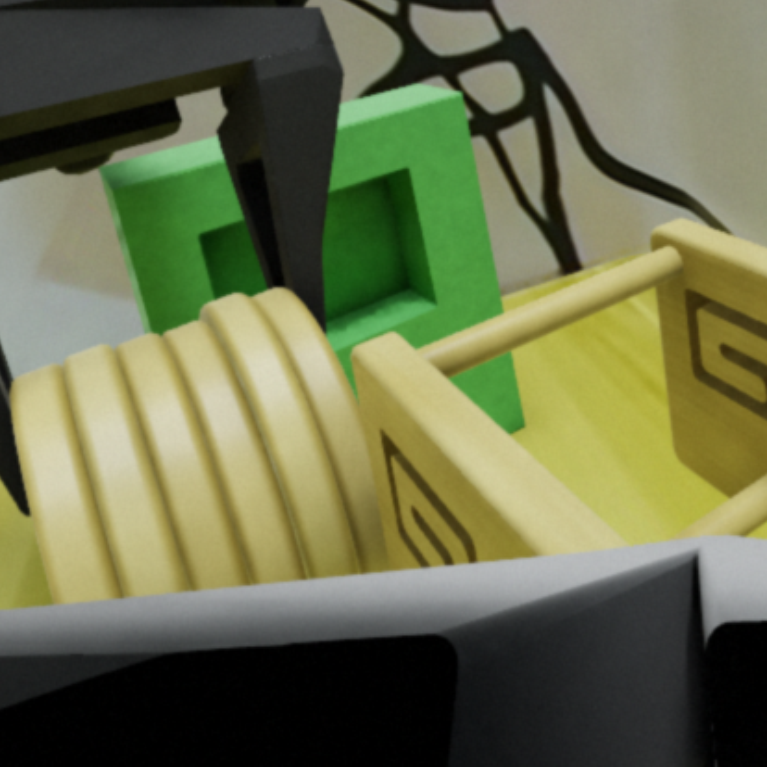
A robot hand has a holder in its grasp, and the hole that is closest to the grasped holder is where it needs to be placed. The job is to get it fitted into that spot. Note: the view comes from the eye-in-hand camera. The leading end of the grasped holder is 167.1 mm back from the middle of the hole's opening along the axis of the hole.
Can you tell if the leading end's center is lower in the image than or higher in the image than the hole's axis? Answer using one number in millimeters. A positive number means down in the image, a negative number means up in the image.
-18.3
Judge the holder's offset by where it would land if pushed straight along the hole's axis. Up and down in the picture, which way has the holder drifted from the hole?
Up
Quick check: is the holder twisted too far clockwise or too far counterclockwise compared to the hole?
clockwise
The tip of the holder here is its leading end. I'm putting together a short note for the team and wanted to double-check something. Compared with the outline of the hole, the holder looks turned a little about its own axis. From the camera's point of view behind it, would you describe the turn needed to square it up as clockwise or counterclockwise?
Counterclockwise
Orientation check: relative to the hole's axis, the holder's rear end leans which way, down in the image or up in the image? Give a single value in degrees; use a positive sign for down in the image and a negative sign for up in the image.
+1
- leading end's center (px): (549, 400)
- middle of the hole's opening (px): (328, 273)
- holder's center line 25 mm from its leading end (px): (617, 454)
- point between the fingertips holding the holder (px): (724, 615)
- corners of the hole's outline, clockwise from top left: (197, 234), (408, 166), (437, 307), (238, 392)
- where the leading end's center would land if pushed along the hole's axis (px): (312, 229)
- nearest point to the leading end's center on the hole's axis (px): (569, 474)
